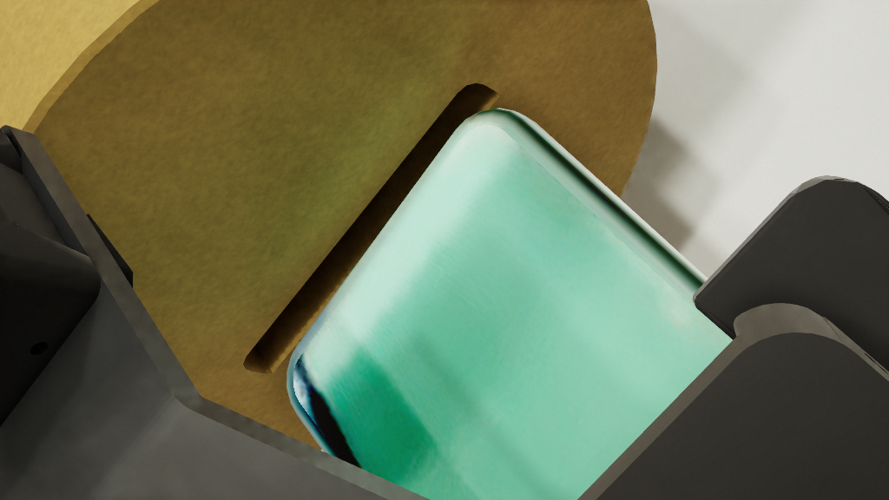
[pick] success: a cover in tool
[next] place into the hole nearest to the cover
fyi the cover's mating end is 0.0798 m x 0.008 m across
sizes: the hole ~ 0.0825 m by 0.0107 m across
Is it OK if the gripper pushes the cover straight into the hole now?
Not yet. Swing the cover's tail end 5° left and 5° toward the camera, pivoting on its leading end. Shift the cover 2.0 mm left and 1.7 mm away from the camera. Then push it straight in.
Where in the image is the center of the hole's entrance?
(363, 237)
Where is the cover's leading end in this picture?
(378, 241)
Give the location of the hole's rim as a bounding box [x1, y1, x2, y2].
[247, 83, 497, 373]
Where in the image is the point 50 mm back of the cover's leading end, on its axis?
(532, 415)
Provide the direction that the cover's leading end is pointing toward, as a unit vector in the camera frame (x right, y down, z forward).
[-0.60, -0.64, 0.48]
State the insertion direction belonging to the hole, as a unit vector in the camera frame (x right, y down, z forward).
[-0.50, -0.65, 0.56]
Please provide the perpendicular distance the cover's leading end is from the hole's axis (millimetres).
2.7 mm
